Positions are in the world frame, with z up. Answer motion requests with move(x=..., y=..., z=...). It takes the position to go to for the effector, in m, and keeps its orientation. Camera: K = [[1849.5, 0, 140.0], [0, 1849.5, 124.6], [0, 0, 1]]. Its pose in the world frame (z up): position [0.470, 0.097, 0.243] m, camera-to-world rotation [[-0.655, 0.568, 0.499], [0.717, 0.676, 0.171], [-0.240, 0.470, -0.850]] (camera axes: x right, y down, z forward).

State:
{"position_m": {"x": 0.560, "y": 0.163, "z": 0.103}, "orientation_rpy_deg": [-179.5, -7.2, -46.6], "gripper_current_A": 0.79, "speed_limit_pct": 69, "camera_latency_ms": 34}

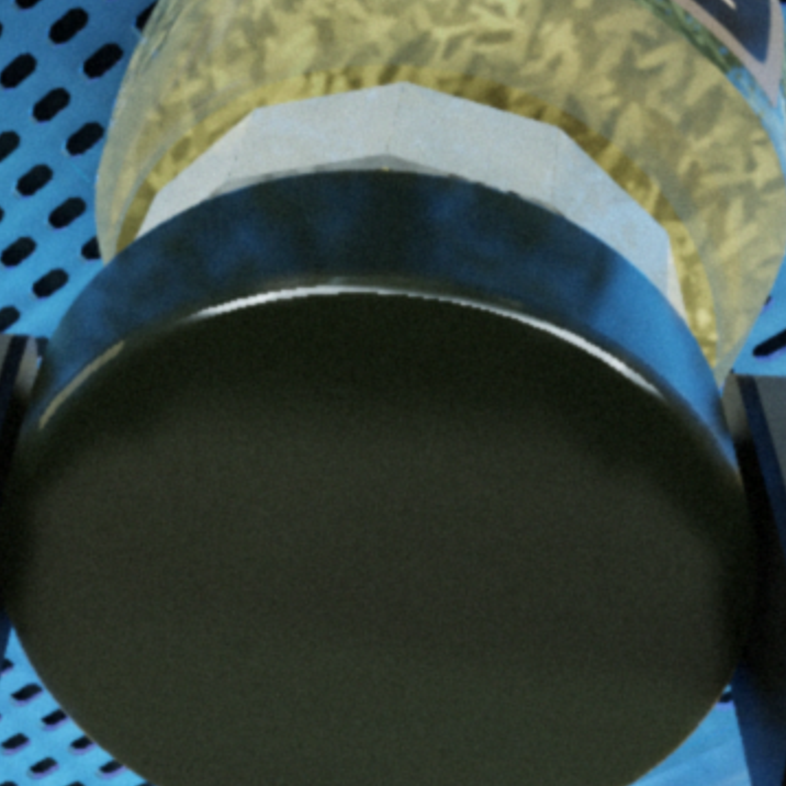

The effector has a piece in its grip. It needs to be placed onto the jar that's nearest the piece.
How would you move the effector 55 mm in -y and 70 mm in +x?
move(x=0.630, y=0.108, z=0.103)
